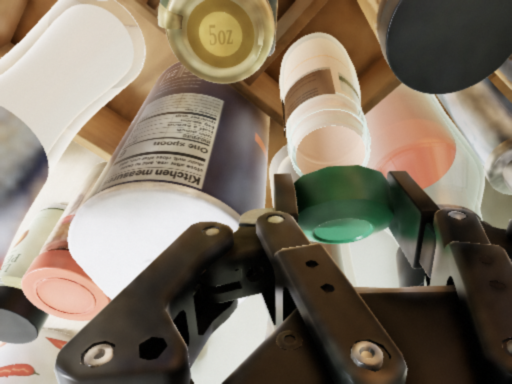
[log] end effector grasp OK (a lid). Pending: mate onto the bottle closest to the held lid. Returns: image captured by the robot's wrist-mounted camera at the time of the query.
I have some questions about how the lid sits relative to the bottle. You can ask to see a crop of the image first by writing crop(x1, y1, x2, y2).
crop(220, 50, 420, 250)
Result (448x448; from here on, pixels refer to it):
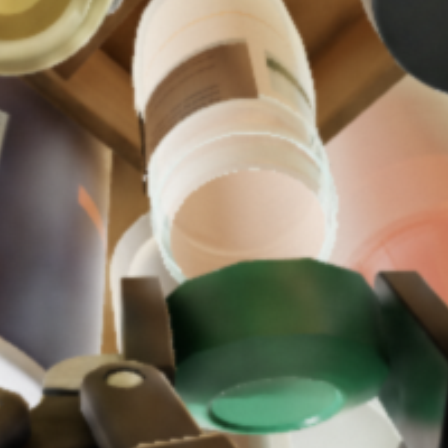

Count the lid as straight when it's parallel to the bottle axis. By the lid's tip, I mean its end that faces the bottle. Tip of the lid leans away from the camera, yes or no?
No

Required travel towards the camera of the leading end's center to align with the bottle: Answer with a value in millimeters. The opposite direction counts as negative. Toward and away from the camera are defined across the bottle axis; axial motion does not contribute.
3.0

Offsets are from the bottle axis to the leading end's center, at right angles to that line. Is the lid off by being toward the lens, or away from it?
Away from the lens, 3.0 mm.
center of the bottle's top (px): (247,239)
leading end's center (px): (261,318)
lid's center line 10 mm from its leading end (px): (268,368)
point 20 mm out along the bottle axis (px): (257,301)
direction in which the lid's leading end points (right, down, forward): [-0.02, -0.87, 0.49]
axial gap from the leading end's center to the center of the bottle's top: 21.2 mm
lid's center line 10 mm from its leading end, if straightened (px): (267,355)
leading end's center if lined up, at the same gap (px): (258,306)
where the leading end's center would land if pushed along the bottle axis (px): (250,251)
